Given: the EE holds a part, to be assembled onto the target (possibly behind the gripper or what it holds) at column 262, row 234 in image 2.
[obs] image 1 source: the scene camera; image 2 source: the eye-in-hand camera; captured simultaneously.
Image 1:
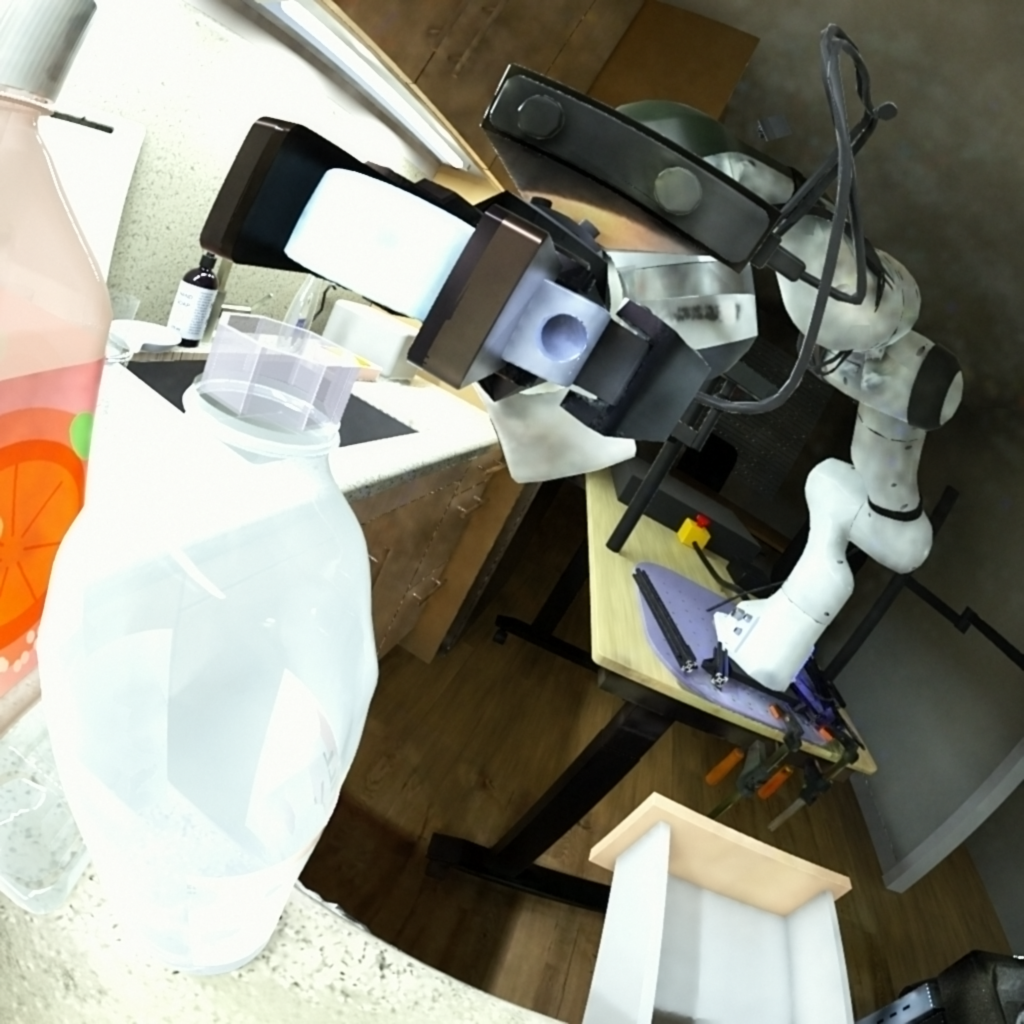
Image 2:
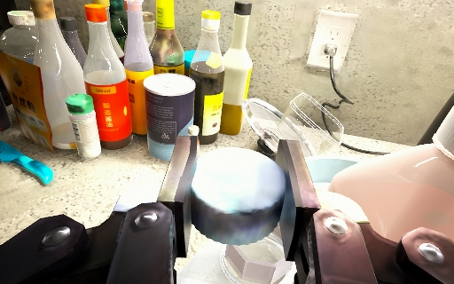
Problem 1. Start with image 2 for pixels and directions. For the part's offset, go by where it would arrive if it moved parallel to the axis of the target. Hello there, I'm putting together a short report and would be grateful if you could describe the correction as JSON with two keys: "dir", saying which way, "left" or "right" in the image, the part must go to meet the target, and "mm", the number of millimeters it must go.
{"dir": "right", "mm": 12.2}

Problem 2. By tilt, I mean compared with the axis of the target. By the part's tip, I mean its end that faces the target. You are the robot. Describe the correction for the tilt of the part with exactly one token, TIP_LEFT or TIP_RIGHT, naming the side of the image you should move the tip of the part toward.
TIP_LEFT

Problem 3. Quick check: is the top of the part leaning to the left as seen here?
Yes.

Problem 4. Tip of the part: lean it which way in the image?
Left
